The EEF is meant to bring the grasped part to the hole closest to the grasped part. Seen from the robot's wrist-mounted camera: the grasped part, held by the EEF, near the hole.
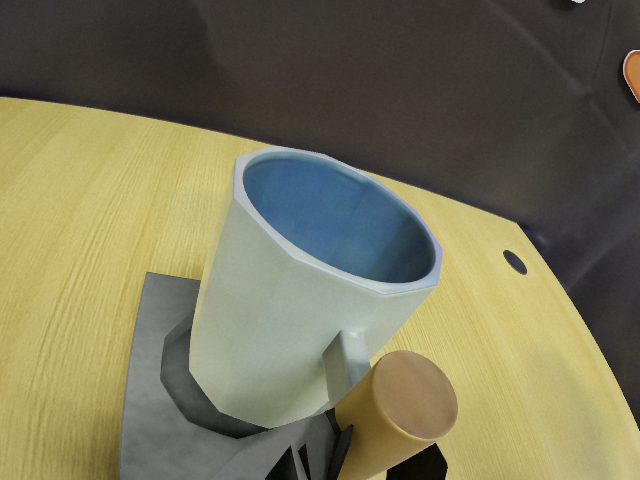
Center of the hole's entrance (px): (234, 366)
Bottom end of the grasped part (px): (261, 359)
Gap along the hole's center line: 14 mm
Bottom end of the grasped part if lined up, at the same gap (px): (238, 355)
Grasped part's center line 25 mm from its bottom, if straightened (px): (273, 336)

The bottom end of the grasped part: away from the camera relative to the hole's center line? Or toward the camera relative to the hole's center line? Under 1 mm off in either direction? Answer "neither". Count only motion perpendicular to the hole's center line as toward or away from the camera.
Away

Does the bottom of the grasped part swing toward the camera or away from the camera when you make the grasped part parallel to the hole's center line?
Away

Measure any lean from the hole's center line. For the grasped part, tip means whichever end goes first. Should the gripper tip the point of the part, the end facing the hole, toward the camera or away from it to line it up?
Away from it

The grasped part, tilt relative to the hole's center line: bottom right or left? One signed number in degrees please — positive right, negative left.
0
